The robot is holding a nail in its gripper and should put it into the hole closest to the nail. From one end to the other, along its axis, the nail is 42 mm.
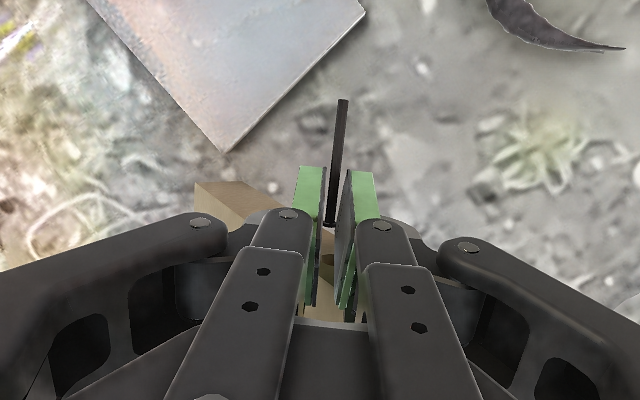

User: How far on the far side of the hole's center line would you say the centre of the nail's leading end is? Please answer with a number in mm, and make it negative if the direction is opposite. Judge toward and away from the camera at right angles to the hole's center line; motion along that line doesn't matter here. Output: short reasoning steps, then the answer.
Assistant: Leading end at x=329, y=225, hole at x=334, y=260
Gap along the axis ≈ 12.3 mm
Pushed straight in, it lands at x=325, y=259
Its miss has a component of 0.3 px to the near side
Scale that way ≈ 1.12 px/mm
Offset = 0.3 / 1.12 = 0.3 mm
Answer: -0.3
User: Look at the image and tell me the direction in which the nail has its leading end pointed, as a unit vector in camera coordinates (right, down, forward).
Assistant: [-0.10, 0.97, 0.21]
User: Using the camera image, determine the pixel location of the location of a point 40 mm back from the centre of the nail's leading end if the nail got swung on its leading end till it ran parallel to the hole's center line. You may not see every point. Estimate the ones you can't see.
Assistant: x=342, y=105
